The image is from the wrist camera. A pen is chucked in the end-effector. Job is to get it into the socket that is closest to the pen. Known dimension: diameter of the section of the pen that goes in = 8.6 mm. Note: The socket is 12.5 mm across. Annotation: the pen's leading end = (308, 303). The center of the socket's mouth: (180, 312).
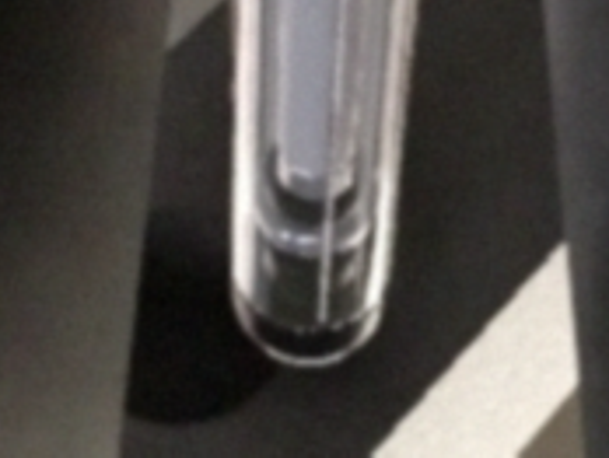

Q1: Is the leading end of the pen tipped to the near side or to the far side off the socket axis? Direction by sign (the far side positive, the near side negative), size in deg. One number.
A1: -5.1
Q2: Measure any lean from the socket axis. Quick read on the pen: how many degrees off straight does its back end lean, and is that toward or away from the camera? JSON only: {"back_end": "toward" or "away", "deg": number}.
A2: {"back_end": "away", "deg": 5.1}
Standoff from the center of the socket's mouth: 0.0018 m
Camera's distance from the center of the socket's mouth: 15.0 cm
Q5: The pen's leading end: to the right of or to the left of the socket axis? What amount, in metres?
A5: 0.0071 m right
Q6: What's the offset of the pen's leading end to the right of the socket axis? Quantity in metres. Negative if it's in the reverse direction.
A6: 0.0071
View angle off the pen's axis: 27.5°
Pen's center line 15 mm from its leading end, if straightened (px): (320, 185)
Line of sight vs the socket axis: 22.2°
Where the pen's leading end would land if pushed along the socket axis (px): (307, 316)
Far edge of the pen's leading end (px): (310, 235)
